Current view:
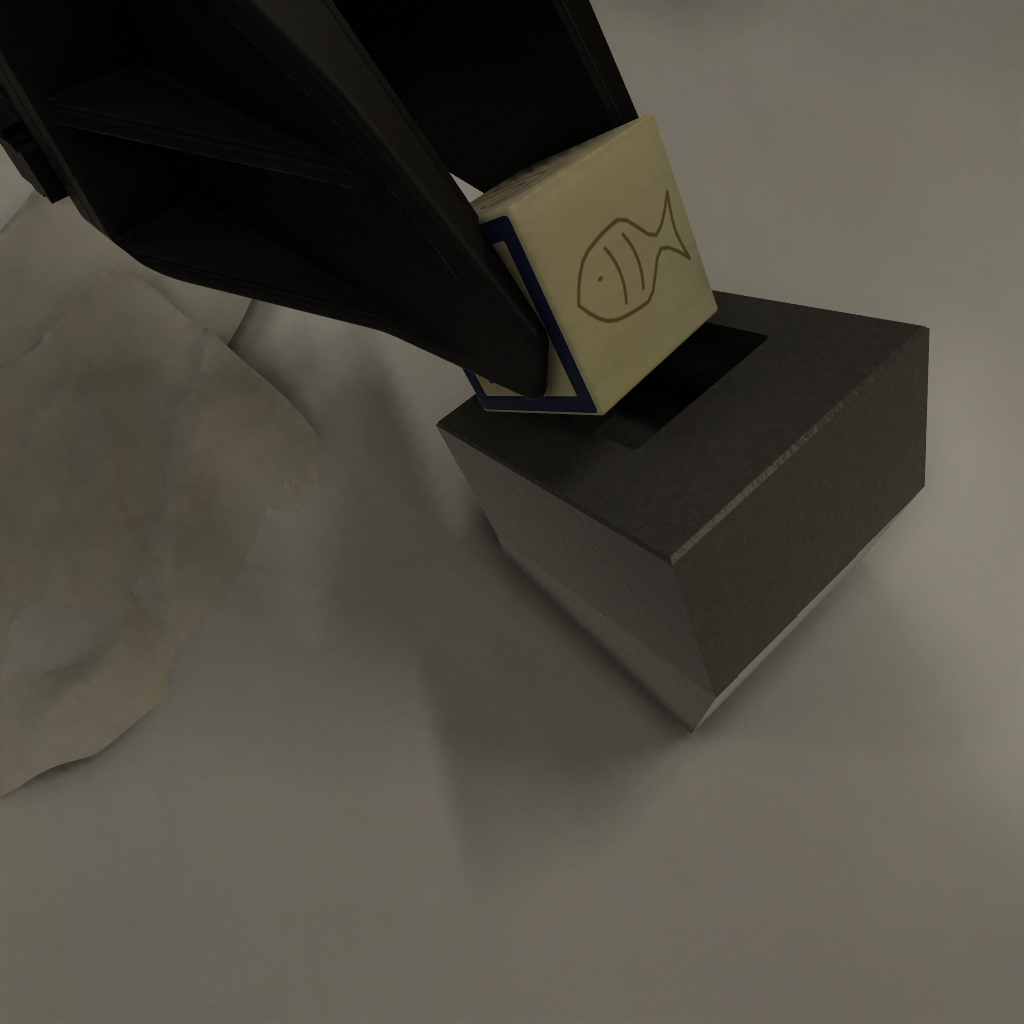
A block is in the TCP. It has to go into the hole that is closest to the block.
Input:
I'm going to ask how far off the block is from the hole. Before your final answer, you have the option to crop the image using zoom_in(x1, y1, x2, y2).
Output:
zoom_in(330, 120, 900, 690)
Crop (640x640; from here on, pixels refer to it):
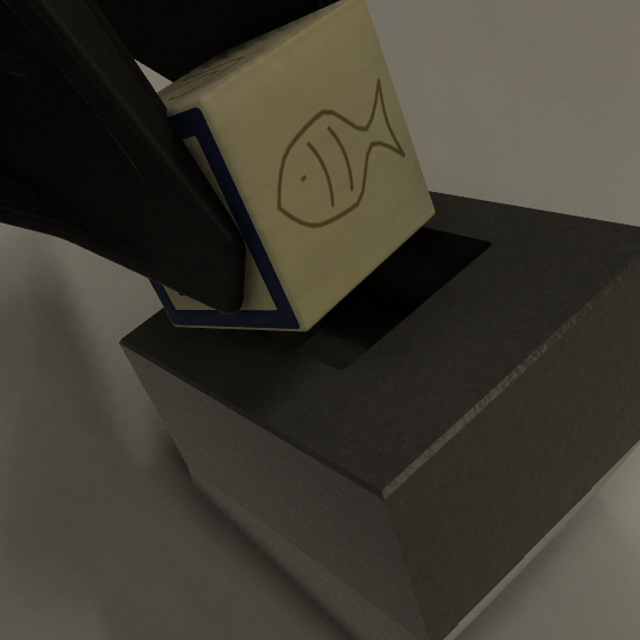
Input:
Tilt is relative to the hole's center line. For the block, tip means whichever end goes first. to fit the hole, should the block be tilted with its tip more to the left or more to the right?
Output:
left
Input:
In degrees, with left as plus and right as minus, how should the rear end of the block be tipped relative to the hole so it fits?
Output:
-5°
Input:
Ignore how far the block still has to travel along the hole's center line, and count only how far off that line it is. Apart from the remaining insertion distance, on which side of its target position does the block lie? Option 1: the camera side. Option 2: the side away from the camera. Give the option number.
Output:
1
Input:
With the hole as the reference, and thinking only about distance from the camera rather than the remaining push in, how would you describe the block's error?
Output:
Closer to the camera than the target
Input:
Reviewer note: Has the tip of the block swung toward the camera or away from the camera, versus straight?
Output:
The tip has swung 10° toward the camera.
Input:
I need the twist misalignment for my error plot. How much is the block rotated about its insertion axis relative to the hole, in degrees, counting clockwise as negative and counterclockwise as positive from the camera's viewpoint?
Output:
9°
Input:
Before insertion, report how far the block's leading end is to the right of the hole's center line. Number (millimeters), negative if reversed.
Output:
-6
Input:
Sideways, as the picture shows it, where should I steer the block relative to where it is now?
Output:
Further right
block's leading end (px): (298, 274)
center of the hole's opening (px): (343, 279)
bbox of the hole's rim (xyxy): [210, 210, 495, 371]
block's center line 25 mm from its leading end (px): (224, 105)
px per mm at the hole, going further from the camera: 3.4
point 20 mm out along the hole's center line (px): (307, 159)
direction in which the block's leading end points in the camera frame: [0.44, 0.77, 0.46]
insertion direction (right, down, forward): [0.36, 0.69, 0.62]
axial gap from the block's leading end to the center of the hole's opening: 7 mm
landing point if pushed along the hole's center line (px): (312, 313)
